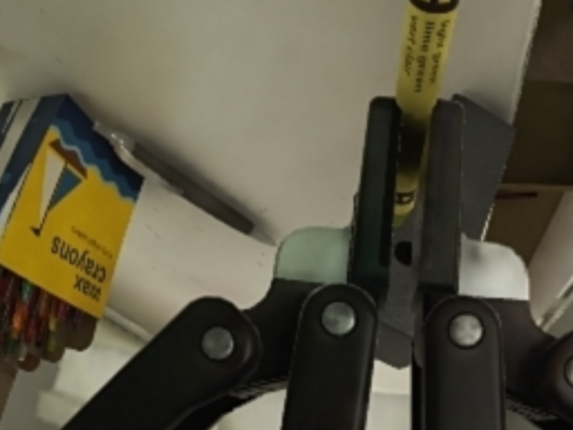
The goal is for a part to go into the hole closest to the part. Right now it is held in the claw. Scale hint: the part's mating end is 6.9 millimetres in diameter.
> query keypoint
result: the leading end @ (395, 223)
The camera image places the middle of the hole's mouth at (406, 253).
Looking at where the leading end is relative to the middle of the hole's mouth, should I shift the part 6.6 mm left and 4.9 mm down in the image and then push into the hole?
No. That move goes the wrong way. Tilt the part's back end 16° right, pivoting on its leading end. Move the part 6.6 mm right and 4.9 mm down in the image. Then guide it straight in.
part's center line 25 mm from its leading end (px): (403, 178)
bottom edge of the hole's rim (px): (406, 265)
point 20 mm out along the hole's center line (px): (434, 226)
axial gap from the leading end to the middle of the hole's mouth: 8.3 mm
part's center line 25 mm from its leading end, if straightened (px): (431, 182)
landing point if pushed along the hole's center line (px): (386, 234)
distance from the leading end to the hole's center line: 8.2 mm
